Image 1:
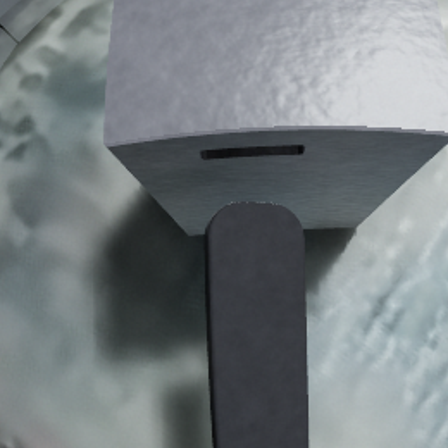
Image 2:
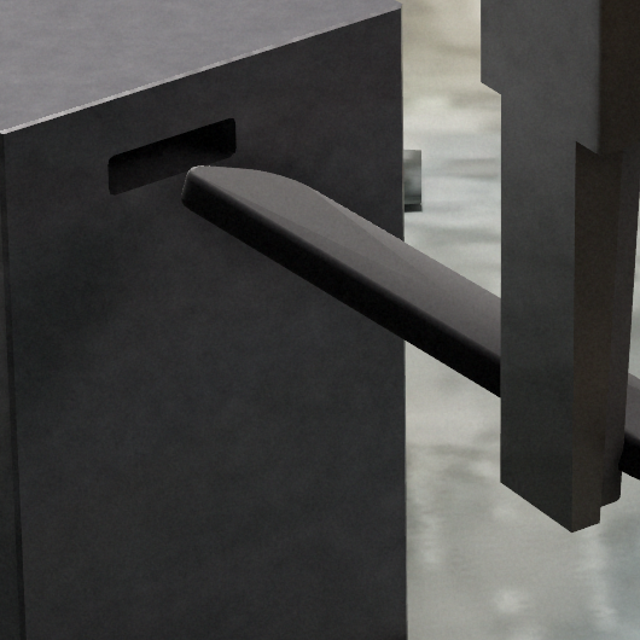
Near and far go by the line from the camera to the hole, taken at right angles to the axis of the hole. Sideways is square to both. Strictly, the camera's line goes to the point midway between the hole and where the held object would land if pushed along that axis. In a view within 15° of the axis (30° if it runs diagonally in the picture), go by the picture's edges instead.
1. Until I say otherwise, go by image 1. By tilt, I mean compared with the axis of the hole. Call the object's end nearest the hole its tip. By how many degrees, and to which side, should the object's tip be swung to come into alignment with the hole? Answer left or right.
2 degrees, left
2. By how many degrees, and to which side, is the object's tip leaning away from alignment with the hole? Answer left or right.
2 degrees, right
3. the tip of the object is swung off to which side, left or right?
right
